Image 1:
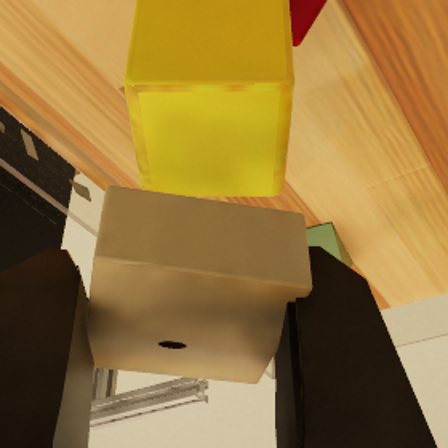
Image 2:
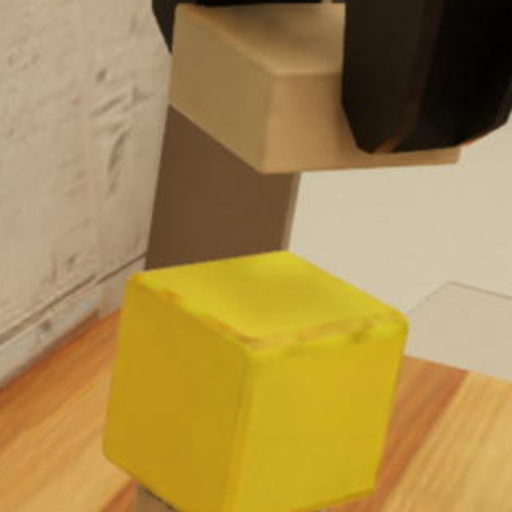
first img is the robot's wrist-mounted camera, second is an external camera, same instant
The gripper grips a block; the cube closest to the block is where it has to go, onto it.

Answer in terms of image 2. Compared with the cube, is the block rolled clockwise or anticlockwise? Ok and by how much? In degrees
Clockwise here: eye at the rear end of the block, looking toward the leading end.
clockwise, 13 deg

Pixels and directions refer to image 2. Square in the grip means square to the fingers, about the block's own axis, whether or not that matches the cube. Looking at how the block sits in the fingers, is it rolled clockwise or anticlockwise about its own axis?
clockwise

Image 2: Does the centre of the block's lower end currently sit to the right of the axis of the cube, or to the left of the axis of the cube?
right

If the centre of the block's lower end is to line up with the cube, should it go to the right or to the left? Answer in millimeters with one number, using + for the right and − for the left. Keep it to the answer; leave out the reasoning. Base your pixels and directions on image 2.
-1.6

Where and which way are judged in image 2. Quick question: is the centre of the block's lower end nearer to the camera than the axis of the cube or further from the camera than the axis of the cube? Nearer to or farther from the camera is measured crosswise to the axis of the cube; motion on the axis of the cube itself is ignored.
nearer

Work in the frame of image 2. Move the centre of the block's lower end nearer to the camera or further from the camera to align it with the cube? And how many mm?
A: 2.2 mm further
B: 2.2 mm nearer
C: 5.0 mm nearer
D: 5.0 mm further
A

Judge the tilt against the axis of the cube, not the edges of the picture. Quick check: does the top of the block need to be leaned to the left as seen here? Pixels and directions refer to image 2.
No.

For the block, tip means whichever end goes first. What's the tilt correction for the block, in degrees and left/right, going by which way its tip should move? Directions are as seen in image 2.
3° left

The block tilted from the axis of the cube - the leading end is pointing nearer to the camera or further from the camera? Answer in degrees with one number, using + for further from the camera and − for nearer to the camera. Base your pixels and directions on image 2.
1

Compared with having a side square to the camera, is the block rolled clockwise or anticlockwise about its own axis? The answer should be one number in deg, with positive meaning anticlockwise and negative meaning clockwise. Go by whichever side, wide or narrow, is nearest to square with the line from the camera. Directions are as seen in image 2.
30

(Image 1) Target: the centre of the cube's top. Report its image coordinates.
(210, 149)

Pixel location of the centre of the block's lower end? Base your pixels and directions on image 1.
(190, 256)

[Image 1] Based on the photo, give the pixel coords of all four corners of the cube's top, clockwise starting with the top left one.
(124, 86), (293, 88), (280, 201), (142, 199)

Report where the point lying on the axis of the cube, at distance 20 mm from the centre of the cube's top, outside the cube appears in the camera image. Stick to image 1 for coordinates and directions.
(207, 238)

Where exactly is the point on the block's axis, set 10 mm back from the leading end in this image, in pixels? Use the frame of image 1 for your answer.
(189, 309)

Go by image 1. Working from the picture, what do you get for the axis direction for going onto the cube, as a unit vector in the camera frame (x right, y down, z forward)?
[0.01, -0.82, 0.58]

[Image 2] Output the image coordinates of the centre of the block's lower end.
(311, 134)

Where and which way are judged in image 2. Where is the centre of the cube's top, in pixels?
(271, 290)

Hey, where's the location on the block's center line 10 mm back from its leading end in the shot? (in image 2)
(319, 62)

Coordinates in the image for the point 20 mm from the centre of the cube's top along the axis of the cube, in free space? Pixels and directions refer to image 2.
(295, 155)

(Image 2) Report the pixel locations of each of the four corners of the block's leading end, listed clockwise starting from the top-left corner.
(165, 103), (353, 98), (460, 166), (261, 176)

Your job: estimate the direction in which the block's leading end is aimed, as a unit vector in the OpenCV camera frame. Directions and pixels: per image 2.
[-0.15, 0.92, 0.37]

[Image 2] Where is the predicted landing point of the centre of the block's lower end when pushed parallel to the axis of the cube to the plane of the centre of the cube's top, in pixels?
(282, 298)

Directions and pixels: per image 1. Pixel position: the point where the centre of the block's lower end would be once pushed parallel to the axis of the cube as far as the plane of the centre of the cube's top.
(195, 148)

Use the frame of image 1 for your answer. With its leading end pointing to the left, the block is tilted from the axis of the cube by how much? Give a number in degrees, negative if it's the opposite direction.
1
